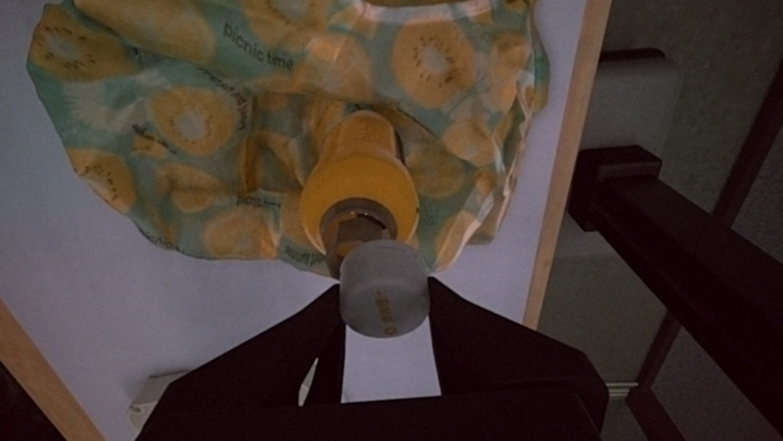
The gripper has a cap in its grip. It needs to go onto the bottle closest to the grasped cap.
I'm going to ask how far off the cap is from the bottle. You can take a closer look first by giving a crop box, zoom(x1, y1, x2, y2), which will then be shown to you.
zoom(300, 140, 520, 360)
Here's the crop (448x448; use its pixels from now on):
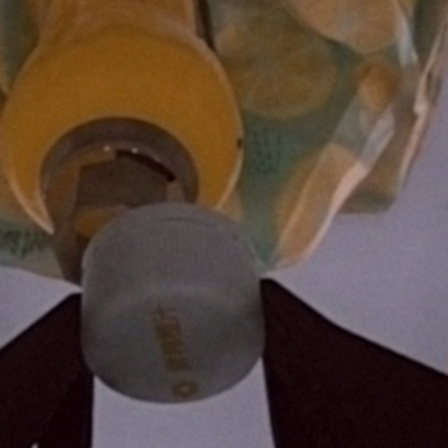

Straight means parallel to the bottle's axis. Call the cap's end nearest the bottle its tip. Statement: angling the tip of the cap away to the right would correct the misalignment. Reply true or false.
true

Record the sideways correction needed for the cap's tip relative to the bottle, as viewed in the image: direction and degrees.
Right, 1.6°

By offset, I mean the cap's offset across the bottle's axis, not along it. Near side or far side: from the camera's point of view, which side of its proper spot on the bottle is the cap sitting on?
Near side

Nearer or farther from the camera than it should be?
nearer

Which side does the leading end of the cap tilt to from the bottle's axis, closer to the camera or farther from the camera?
Closer

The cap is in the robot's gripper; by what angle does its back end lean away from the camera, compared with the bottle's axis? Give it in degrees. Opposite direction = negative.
6.9

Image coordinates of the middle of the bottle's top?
x=114, y=251

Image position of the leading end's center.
x=169, y=266

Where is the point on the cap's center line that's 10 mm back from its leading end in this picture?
x=172, y=309

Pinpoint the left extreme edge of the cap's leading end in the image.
x=82, y=266

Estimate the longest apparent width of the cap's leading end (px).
173

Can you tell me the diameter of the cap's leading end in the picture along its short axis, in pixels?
122

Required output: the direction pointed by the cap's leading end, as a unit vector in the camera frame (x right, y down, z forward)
[-0.06, -0.62, 0.78]

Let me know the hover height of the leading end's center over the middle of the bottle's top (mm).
16

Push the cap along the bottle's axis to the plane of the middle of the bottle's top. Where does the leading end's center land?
x=168, y=215

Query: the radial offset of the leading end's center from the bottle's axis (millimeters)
14
